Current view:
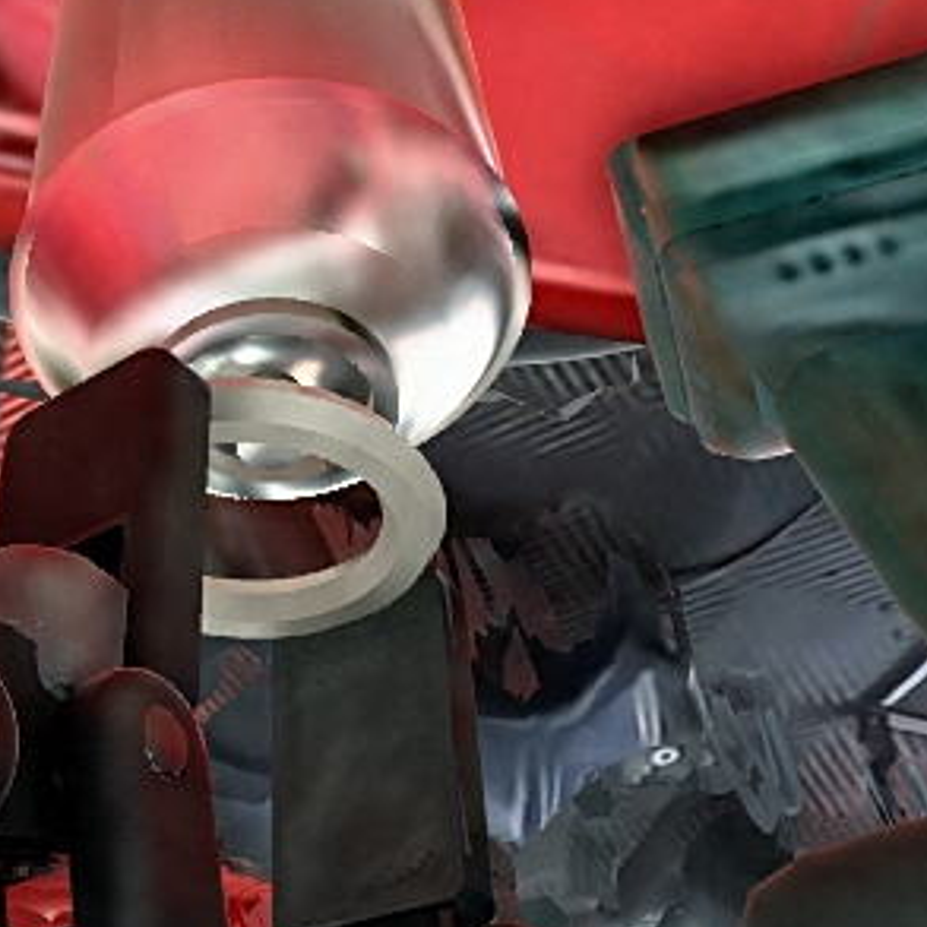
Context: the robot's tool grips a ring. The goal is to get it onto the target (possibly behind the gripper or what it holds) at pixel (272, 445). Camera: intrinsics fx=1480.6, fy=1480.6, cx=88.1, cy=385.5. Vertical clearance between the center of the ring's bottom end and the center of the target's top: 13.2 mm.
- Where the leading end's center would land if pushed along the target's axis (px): [243, 411]
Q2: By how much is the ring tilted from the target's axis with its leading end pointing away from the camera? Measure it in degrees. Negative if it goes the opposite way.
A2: -6
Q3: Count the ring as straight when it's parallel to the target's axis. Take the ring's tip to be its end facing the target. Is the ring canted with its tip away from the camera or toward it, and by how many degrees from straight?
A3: Tip toward the camera, 6°
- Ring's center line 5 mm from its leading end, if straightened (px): [245, 531]
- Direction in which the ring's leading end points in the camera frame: [0.10, -0.75, 0.65]
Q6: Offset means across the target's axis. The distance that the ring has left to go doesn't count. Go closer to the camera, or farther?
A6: Farther.
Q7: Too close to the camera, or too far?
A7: Too close.
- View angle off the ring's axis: 53°
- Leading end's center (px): [244, 496]
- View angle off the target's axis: 45°
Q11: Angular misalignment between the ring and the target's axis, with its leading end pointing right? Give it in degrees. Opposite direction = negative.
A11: 3
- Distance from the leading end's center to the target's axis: 6.4 mm
